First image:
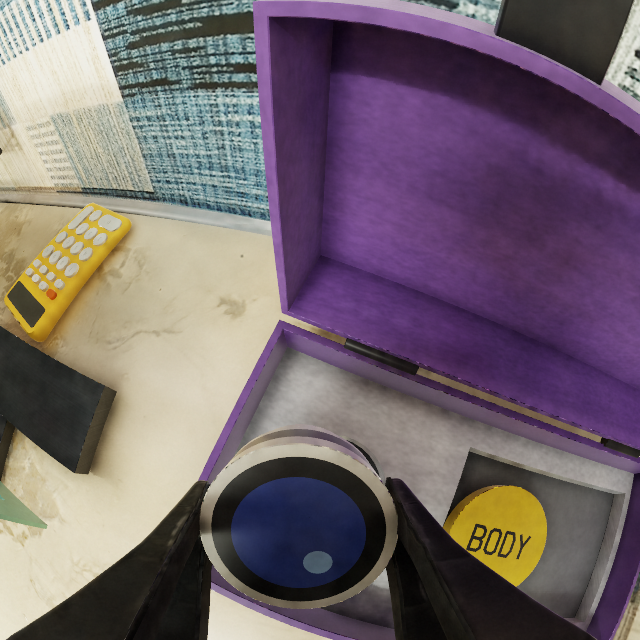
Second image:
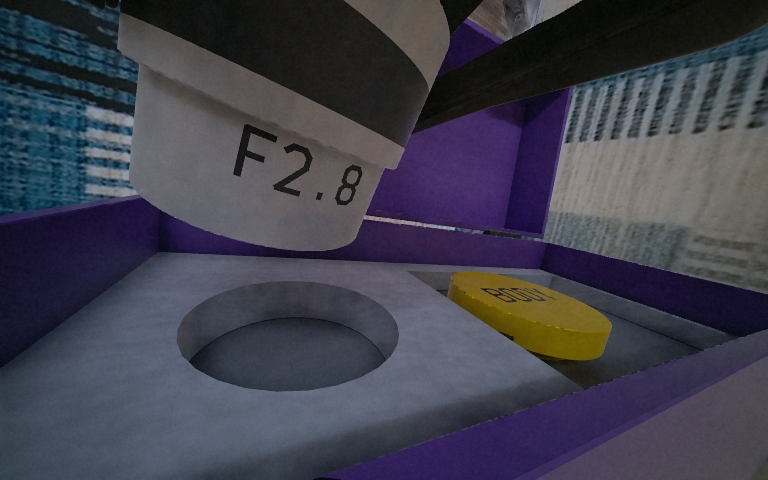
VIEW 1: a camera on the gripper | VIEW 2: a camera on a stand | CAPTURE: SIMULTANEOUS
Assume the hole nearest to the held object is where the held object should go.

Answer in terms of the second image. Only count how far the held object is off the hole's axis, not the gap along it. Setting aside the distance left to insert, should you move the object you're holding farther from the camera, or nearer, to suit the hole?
Farther
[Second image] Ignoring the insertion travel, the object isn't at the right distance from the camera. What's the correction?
Move it farther from the camera.
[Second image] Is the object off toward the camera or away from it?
toward
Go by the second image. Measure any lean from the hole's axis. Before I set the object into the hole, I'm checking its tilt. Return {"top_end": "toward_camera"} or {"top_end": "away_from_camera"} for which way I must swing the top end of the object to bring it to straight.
{"top_end": "away_from_camera"}
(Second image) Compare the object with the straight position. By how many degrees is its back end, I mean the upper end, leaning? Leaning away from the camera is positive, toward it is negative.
-13.5°
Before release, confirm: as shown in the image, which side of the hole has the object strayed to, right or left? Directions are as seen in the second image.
Left
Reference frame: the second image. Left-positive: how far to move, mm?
-13 mm
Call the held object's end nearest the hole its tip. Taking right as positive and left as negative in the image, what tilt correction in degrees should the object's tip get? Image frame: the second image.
10.0°
